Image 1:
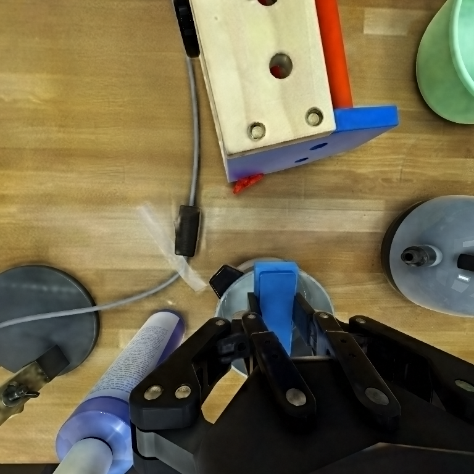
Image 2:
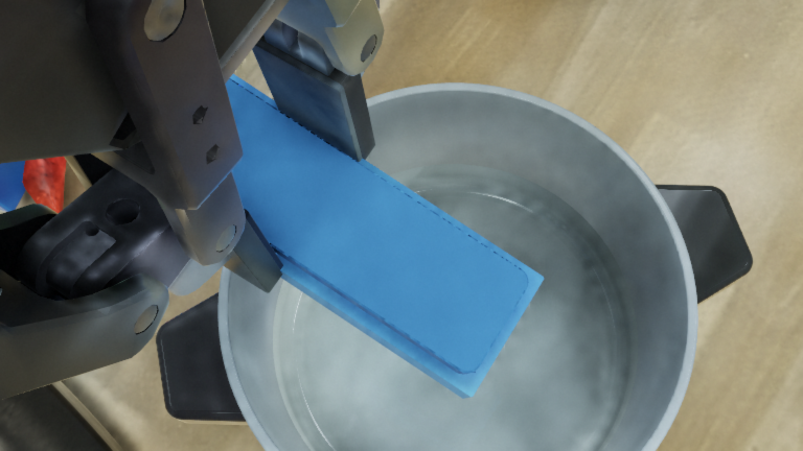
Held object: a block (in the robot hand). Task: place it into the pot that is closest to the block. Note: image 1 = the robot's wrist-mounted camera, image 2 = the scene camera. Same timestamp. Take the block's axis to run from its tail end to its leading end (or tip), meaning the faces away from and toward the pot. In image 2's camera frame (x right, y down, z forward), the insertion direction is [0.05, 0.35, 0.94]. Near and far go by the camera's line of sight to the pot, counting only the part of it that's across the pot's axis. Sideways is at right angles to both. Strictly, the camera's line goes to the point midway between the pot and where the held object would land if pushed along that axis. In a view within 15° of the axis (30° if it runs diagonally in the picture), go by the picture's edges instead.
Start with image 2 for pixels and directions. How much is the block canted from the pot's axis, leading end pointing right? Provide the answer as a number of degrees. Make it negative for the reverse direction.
-8.1
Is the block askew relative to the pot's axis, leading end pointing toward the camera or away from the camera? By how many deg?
Away, 8.1 degrees
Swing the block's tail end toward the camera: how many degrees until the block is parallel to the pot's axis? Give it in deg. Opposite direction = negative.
-8.1
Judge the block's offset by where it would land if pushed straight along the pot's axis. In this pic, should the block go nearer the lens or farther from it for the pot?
Nearer
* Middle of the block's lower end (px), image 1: [271, 313]
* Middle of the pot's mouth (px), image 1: [274, 326]
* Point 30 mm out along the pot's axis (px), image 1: [282, 345]
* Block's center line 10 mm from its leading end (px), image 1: [274, 321]
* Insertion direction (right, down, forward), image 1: [-0.03, -0.11, 0.99]
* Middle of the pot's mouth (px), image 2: [453, 291]
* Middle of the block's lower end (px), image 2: [326, 226]
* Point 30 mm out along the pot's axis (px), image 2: [454, 255]
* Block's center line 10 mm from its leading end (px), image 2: [327, 216]
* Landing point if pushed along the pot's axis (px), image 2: [342, 264]
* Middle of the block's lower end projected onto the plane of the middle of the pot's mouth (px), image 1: [266, 299]
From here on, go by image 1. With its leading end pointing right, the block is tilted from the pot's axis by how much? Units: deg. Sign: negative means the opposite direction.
4.2
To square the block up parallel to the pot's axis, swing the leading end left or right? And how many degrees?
Left, 4.2 degrees
